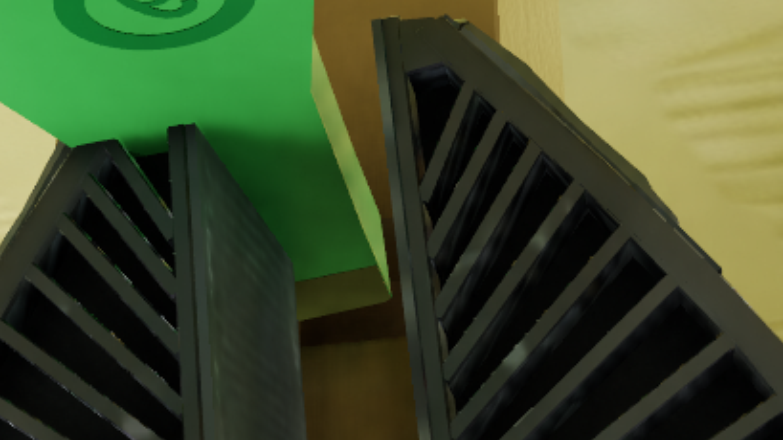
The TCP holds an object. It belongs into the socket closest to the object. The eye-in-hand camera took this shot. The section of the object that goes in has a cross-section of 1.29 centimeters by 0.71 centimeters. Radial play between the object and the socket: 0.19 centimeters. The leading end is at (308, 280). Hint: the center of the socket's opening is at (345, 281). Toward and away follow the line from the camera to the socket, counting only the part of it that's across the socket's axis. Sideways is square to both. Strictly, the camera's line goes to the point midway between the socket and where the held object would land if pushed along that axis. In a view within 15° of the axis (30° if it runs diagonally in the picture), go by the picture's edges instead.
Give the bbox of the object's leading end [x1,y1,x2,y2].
[233, 227, 387, 333]
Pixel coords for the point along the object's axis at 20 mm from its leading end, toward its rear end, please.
(257, 184)
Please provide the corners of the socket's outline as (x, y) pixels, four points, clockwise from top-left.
(255, 233), (440, 211), (442, 333), (249, 352)
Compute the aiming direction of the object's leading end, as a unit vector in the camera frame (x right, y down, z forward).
[0.20, 0.51, 0.84]
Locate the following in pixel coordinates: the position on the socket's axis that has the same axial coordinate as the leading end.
(331, 262)
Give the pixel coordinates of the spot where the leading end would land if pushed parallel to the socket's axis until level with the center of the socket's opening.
(323, 298)
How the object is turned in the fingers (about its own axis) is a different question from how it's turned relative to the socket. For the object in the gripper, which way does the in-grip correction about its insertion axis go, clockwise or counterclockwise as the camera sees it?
clockwise
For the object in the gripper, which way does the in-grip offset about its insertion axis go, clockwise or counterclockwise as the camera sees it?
counterclockwise
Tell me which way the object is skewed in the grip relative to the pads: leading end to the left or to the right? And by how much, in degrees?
2° left
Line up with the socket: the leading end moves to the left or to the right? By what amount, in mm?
2 mm right
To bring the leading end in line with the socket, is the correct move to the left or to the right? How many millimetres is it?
2 mm right
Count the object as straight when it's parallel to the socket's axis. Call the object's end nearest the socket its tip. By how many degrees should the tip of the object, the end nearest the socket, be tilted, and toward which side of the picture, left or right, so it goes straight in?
4° to the right
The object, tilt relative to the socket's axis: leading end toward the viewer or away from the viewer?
Away
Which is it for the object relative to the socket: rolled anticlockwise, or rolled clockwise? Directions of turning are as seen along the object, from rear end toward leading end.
Anticlockwise
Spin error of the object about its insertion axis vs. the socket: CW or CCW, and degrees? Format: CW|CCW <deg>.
CCW 7
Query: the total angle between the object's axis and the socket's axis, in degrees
9
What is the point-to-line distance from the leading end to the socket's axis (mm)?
2
